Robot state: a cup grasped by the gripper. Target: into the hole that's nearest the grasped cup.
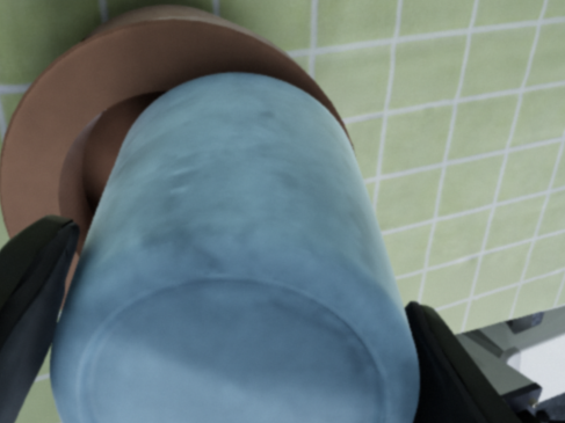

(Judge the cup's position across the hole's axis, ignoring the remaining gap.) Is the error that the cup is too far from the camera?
No
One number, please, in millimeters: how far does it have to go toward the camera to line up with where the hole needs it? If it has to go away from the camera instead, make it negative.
-10.2 mm
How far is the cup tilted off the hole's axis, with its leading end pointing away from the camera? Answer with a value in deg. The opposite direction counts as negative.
0
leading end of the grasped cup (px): (234, 192)
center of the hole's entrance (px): (175, 208)
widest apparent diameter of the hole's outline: 238 px
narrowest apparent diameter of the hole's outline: 215 px
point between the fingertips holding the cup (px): (239, 293)
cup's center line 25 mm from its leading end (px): (233, 229)
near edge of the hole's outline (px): (193, 92)
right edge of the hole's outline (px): (292, 229)
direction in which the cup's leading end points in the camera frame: [0.07, -0.32, 0.95]
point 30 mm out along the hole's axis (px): (160, 254)
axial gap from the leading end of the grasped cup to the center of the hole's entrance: 2.8 mm
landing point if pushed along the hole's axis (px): (234, 189)
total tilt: 0°
